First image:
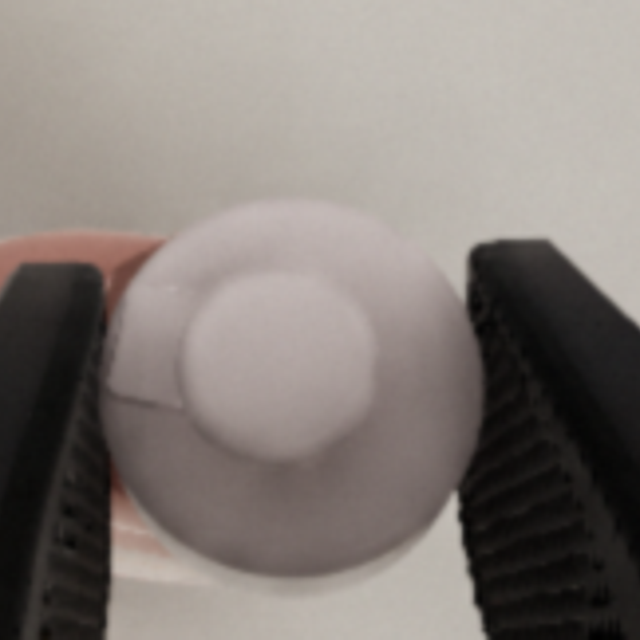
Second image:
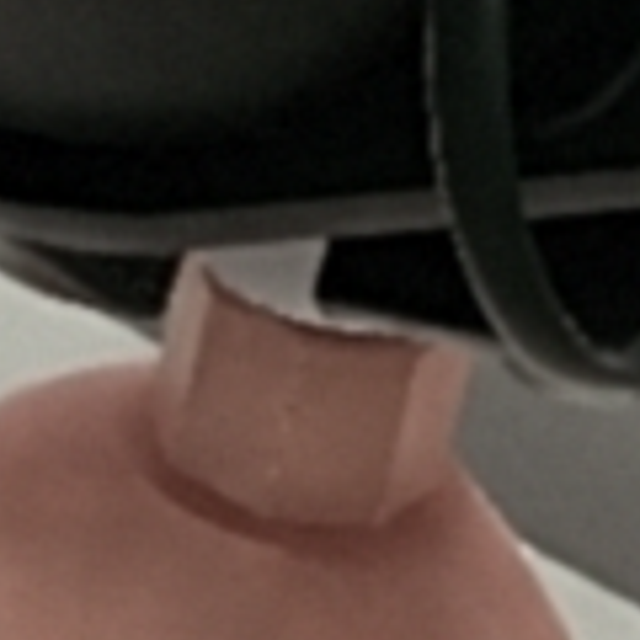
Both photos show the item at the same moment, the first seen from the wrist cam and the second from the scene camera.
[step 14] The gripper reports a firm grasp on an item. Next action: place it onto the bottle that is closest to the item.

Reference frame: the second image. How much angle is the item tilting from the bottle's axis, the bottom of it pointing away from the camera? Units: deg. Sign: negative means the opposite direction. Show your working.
If it were straight, the item would be seen about 59° from end-on
It's seen about 66° from end-on
Its upper end leans 66 - 59 = 7° further from the camera, so its bottom points nearer to the camera
=> -7
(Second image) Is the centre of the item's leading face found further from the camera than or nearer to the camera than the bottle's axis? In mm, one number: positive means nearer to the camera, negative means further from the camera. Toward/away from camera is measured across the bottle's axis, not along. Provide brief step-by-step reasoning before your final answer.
The second image: bottom at (382, 260), bottle at (338, 272)
The first image: bottom at (288, 420), bottle at (220, 345)
Let g be the gap along the axis, d the offset away from the second image's camera, and s the offset to the right in the second image
s ≈ 2.6 mm
In the second image it looks 1.5 mm out along the axis: 0.85 g + 0.52 d = 1.5
In the first image it looks 7.3 mm across the axis (right is positive): -0.83 d + 0.56 s = 7.3
Solving: g = 6.1 mm, d = -7.0 mm
=> 7.0
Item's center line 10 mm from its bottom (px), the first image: (290, 390)
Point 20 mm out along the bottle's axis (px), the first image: (264, 299)
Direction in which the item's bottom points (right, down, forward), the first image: [0.00, 0.39, 0.92]
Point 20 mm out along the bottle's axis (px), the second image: (401, 20)
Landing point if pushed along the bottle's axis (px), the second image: (362, 336)
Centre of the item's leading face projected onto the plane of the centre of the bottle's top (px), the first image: (273, 429)
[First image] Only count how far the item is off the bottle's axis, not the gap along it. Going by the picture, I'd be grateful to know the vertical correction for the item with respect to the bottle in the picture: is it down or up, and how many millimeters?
Up, 6.3 mm
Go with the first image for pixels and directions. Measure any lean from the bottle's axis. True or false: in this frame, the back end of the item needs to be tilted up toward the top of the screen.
False
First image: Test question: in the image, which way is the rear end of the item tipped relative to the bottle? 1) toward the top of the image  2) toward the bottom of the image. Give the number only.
1
